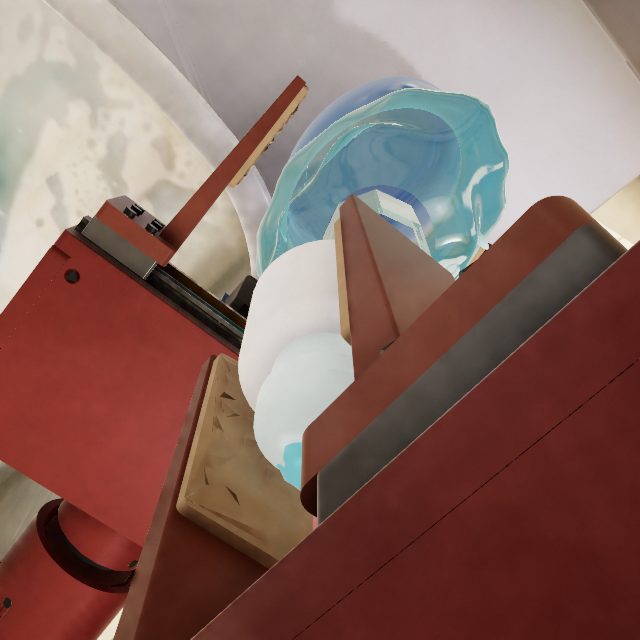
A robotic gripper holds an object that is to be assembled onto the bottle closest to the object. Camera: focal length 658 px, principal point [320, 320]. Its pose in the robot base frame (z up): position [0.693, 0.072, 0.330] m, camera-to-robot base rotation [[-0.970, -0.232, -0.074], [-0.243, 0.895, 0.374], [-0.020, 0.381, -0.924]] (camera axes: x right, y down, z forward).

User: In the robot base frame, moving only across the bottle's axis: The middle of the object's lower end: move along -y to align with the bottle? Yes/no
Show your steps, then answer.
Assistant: Move right ≈ 10.6 mm, along [-0.94, -0.35, 0.00]
Move to the far side ≈ -0.7 mm, along [-0.35, 0.94, 0.00]
y: 10.6 × -0.35 + -0.7 × 0.94 = -4.4 mm
=> yes

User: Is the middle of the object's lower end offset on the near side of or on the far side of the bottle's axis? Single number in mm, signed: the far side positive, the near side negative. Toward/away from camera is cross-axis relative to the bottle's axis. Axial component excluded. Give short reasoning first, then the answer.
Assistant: Leading end at [331, 316], bottle at [377, 262]
Gap along the axis ≈ 28.2 mm
Pushed straight on, it lands at [332, 270]
Its miss has a component of 2.7 px to the far side
Scale that way ≈ 4.16 px/mm
Offset = 2.7 / 4.16 = 0.6 mm
=> +0.6

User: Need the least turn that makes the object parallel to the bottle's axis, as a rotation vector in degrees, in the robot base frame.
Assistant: [5, 2, 0]

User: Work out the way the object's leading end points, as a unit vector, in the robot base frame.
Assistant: [0.03, -0.09, -1.00]

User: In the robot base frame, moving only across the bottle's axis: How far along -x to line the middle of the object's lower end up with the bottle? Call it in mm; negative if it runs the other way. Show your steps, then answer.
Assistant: Move right ≈ 10.6 mm, along [-0.94, -0.35, 0.00]
Move to the far side ≈ -0.7 mm, along [-0.35, 0.94, 0.00]
x: 10.6 × -0.94 + -0.7 × -0.35 = -9.7 mm
=> +9.7

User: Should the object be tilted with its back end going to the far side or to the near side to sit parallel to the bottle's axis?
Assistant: near side
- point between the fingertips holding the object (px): [322, 324]
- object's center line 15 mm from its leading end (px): [331, 356]
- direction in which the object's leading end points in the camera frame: [0.01, -0.47, 0.88]
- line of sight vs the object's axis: 27°
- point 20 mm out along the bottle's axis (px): [383, 292]
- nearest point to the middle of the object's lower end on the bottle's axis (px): [386, 307]
